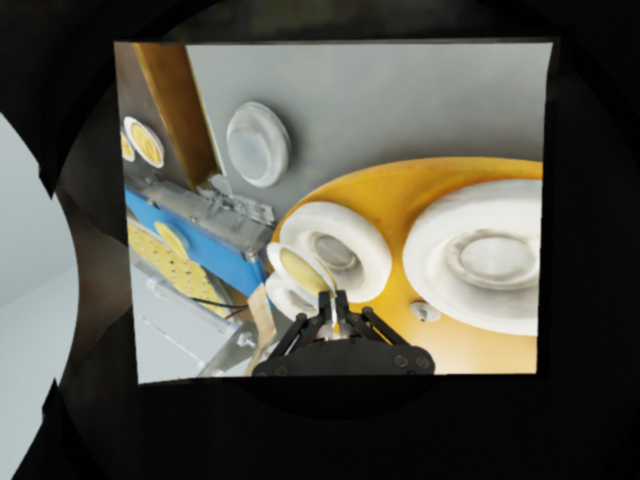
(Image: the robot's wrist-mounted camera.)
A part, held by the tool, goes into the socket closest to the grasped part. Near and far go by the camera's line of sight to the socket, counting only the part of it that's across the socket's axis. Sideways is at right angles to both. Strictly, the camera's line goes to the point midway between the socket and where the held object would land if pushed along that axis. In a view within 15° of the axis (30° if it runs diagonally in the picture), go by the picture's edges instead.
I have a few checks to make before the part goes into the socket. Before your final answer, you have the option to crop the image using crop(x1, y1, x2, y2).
crop(220, 180, 400, 360)
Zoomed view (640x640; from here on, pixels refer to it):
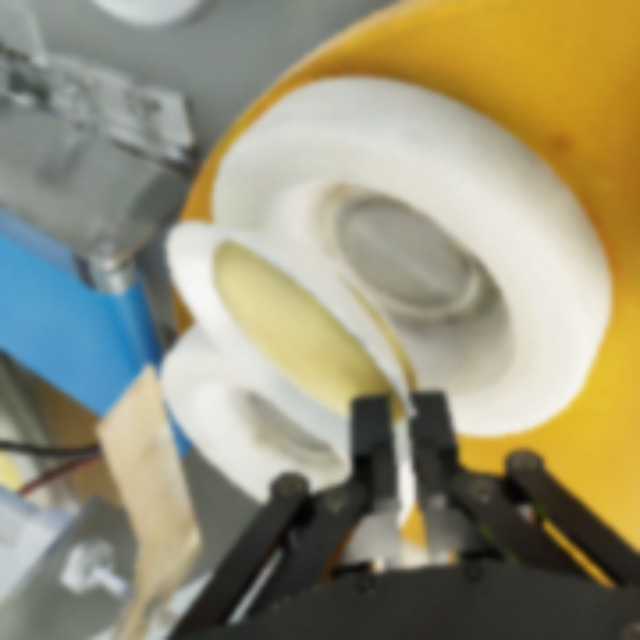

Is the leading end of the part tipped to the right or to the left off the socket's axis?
Right

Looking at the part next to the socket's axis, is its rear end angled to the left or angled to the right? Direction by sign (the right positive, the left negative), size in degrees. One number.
-5

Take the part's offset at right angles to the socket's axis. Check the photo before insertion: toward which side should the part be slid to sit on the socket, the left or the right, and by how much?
The right, 9.5 mm

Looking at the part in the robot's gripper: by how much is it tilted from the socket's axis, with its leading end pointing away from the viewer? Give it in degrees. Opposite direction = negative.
-9

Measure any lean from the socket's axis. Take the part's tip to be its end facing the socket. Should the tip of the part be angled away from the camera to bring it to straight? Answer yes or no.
yes
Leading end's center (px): (324, 308)
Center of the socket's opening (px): (381, 297)
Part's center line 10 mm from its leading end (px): (297, 337)
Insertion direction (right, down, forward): [0.50, -0.60, 0.63]
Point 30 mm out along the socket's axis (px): (318, 386)
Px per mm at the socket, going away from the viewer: 2.3
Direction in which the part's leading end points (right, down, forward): [0.61, -0.62, 0.49]
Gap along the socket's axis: 13.6 mm
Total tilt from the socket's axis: 10 deg
